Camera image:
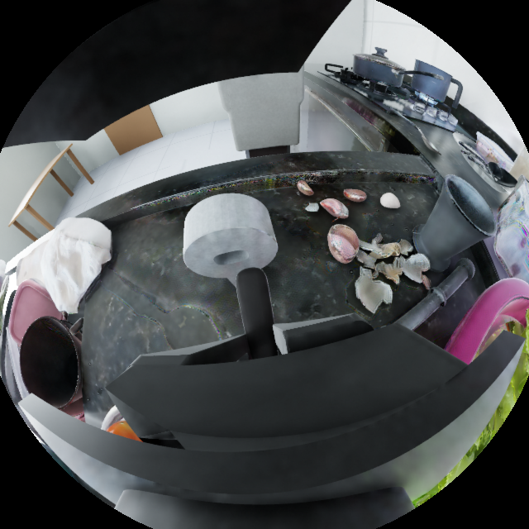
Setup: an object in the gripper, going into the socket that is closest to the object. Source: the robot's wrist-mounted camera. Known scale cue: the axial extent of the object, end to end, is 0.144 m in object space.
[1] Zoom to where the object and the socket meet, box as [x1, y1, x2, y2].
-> [140, 210, 320, 390]
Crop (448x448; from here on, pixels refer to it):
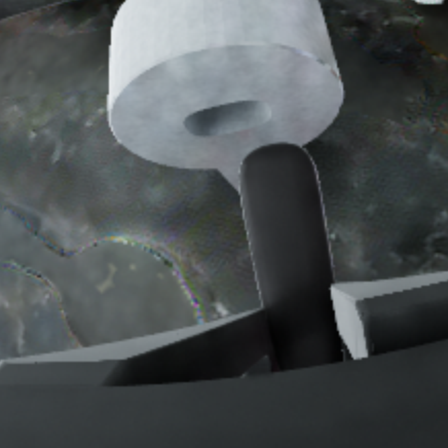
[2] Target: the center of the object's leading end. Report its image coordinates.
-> [272, 145]
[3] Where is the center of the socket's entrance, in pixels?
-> [227, 119]
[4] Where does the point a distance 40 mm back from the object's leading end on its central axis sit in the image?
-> [301, 310]
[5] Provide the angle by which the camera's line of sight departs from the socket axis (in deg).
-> 60 degrees
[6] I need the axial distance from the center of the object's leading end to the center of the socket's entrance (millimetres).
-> 8.0 mm
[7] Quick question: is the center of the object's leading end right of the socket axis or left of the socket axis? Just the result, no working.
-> right
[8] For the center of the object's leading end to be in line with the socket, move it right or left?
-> left
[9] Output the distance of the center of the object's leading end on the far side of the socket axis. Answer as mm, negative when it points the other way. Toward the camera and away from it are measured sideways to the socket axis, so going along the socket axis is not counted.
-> 1.9
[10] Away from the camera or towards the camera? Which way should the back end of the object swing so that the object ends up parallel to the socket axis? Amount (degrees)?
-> towards, 13 degrees
